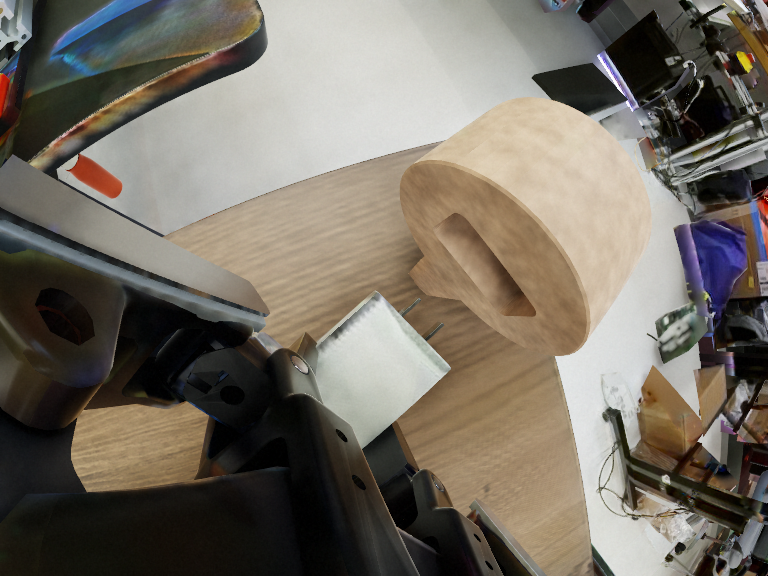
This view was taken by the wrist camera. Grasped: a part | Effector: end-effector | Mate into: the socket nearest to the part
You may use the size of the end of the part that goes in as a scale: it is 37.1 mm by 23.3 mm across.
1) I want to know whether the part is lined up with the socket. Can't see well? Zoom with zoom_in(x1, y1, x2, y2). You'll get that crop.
zoom_in(260, 160, 560, 460)
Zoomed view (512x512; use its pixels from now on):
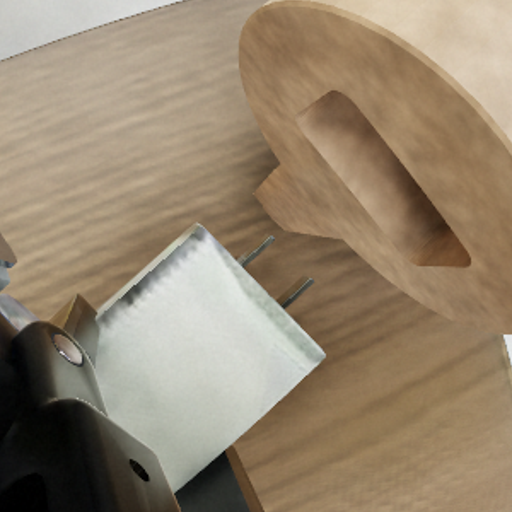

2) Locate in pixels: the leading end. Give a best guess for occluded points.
(290, 257)

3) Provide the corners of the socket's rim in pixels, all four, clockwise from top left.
(290, 118), (338, 84), (479, 268), (409, 265)

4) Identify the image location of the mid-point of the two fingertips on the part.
(120, 401)

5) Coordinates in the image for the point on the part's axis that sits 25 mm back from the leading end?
(203, 338)

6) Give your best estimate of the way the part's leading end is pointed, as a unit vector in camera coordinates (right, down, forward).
[0.74, -0.67, 0.07]

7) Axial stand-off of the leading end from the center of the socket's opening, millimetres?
14 mm

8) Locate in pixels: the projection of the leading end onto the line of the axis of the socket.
(323, 242)

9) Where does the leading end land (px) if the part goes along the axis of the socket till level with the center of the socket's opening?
(338, 212)

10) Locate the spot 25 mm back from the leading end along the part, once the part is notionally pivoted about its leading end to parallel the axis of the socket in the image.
(202, 338)

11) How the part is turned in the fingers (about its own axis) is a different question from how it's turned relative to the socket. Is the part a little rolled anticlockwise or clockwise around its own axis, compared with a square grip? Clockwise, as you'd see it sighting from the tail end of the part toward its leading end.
Anticlockwise

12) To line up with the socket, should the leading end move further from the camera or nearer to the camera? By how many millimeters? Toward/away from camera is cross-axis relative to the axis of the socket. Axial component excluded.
25 mm nearer

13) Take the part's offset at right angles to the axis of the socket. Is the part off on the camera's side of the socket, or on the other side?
the other side

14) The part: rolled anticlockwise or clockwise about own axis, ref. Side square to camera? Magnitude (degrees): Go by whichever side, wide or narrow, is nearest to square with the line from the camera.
12 degrees clockwise

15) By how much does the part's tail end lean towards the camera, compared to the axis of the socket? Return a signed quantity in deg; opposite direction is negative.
-6

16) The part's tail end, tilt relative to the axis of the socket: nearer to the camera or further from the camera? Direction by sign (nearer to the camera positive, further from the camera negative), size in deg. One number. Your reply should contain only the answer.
-6

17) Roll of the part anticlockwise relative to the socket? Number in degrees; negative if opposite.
1

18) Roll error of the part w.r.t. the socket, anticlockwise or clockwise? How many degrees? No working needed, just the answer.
1 degree anticlockwise
